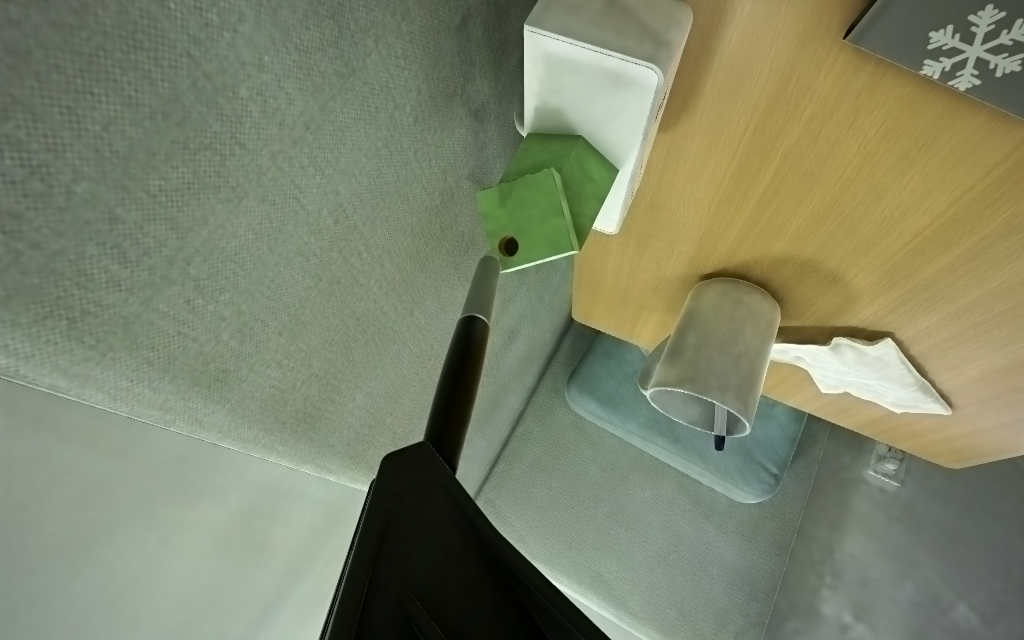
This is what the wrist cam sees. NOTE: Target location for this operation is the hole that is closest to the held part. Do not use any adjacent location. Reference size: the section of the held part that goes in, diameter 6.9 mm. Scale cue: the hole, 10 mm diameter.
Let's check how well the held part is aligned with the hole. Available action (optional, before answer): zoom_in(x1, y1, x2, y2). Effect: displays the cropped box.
zoom_in(440, 190, 540, 290)
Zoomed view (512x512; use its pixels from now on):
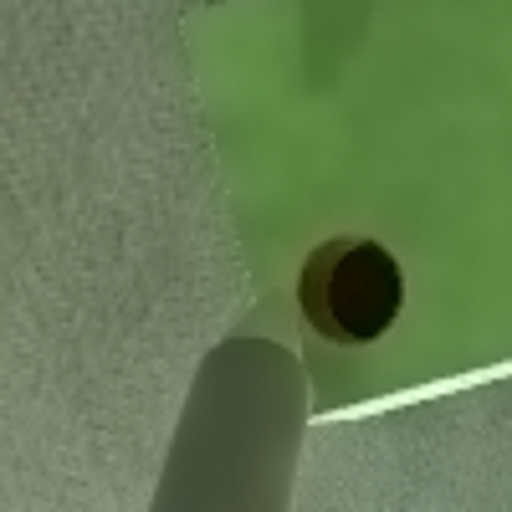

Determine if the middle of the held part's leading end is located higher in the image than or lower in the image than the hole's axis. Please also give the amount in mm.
1.1 mm lower

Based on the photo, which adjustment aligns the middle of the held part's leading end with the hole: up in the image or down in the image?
up

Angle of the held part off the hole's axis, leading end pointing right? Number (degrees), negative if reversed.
-8

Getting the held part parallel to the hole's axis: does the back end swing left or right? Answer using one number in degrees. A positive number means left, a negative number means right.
8

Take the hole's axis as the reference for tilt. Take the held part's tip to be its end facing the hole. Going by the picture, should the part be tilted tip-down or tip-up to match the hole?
tip-down

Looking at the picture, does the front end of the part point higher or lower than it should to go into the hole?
higher
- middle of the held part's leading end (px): [276, 297]
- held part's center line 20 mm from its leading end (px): [250, 397]
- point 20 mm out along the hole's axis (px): [295, 284]

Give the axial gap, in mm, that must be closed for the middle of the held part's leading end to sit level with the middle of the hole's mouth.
Hard to tell when looking along the axis: probably 11 to 38 mm. A look from the side would help.
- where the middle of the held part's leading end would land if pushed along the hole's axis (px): [323, 301]
